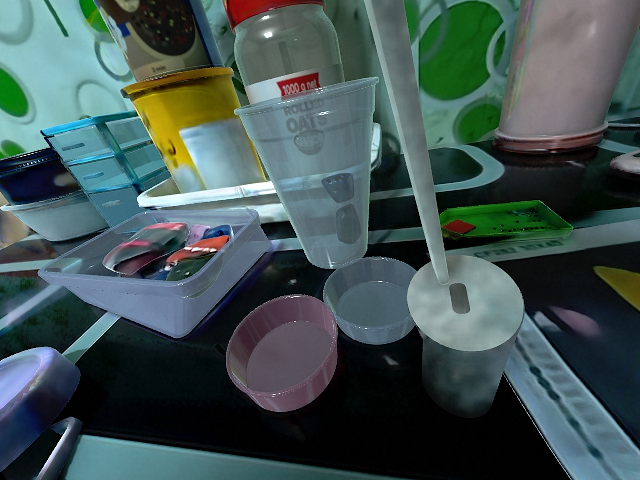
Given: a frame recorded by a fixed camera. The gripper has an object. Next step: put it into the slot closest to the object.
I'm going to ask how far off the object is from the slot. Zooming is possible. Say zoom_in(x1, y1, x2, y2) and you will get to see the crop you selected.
zoom_in(390, 200, 510, 320)
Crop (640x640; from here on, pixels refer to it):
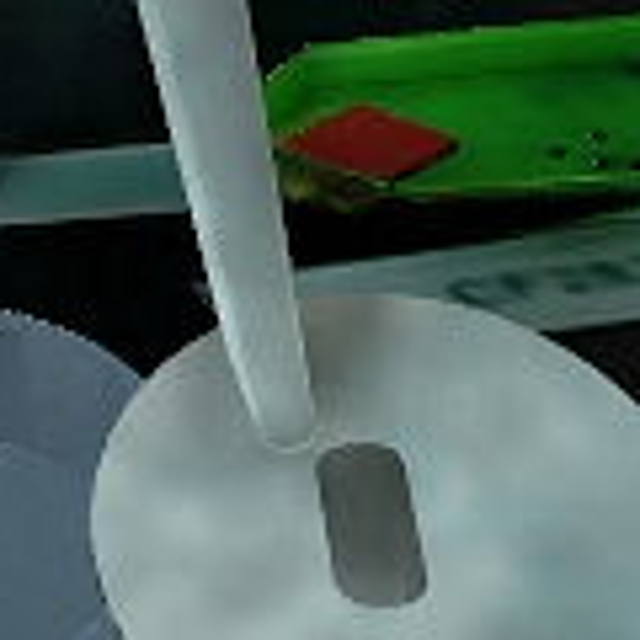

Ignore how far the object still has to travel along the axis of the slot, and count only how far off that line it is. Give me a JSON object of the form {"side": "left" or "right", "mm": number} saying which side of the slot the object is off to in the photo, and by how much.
{"side": "left", "mm": 4}

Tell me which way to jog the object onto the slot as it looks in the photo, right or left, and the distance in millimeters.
Right, 4 millimeters

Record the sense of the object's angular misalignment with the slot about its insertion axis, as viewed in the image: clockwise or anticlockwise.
anticlockwise

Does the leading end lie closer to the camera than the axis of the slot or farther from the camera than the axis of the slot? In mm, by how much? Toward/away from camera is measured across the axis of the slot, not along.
Farther, 8 mm

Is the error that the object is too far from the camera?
Yes

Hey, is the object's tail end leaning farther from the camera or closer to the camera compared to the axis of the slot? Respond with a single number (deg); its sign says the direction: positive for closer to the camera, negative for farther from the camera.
+2.8

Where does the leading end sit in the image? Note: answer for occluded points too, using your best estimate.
[271, 391]

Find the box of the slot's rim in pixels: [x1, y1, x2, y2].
[316, 443, 427, 607]

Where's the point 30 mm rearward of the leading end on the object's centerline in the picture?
[208, 95]

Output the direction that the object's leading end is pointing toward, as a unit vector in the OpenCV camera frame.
[0.45, 0.52, 0.73]

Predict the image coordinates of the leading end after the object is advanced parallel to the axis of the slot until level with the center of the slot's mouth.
[272, 395]

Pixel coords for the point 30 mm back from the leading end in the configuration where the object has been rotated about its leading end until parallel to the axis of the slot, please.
[204, 69]

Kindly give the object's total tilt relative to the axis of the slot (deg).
2.8 degrees

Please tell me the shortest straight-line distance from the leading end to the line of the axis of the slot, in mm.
9 mm
